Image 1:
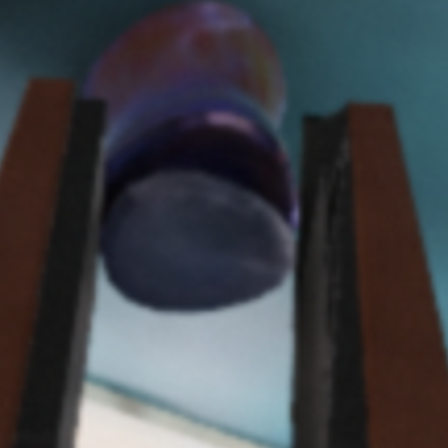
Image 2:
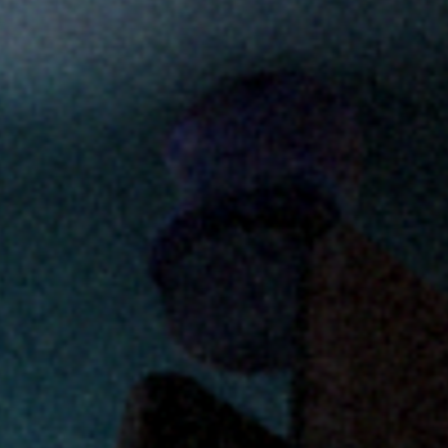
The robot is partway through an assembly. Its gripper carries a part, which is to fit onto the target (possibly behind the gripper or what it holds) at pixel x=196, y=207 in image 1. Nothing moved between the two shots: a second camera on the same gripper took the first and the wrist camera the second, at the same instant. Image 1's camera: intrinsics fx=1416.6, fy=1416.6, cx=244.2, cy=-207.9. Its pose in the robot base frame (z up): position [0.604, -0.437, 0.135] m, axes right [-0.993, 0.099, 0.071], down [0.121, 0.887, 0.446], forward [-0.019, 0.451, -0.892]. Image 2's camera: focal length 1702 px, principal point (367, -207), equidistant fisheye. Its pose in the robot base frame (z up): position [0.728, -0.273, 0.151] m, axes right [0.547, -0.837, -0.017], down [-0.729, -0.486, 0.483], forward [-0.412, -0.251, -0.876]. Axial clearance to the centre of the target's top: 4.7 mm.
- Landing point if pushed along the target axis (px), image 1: (193, 208)
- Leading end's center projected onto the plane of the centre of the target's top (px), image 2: (258, 272)
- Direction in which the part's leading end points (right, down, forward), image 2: [0.01, -0.38, 0.92]

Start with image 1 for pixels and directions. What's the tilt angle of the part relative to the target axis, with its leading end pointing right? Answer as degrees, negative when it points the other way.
5.5
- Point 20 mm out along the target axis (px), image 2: (244, 415)
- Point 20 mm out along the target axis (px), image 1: (205, 360)
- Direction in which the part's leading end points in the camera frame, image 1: [0.02, -0.50, 0.87]
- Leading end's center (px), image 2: (255, 303)
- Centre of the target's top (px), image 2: (257, 274)
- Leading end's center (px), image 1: (194, 240)

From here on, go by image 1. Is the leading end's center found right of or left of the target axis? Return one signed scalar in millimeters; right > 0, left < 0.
-0.4
